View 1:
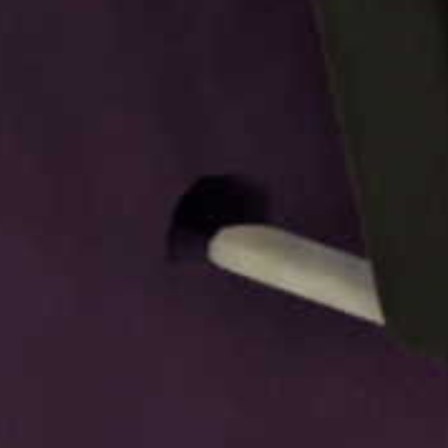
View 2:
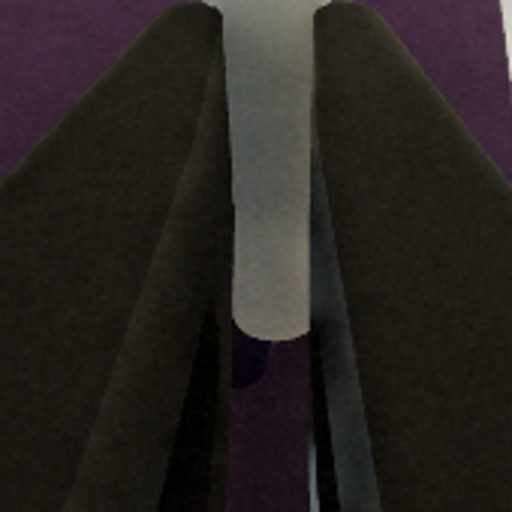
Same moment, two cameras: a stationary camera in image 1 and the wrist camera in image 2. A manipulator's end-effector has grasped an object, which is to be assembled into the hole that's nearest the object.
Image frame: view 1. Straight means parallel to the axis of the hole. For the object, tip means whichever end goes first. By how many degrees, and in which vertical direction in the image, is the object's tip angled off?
3° up
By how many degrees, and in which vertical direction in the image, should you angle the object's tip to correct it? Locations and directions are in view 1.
3° down
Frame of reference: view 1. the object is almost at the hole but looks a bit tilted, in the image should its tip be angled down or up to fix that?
its tip should be angled down.
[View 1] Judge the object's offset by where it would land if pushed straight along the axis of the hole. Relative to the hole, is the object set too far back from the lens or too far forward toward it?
Too far forward toward the lens, 4.3 mm.
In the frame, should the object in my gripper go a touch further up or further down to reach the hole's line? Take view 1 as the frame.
up
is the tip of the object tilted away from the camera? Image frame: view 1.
no
